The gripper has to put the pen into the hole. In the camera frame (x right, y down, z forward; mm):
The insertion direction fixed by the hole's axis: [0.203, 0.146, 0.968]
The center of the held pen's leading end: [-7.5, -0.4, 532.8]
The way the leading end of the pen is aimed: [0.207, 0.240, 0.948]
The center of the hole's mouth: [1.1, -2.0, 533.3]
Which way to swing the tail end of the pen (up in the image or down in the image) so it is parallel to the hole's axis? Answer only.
Down
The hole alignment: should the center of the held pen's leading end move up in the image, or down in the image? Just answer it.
Up
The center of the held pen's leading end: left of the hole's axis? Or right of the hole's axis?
Left
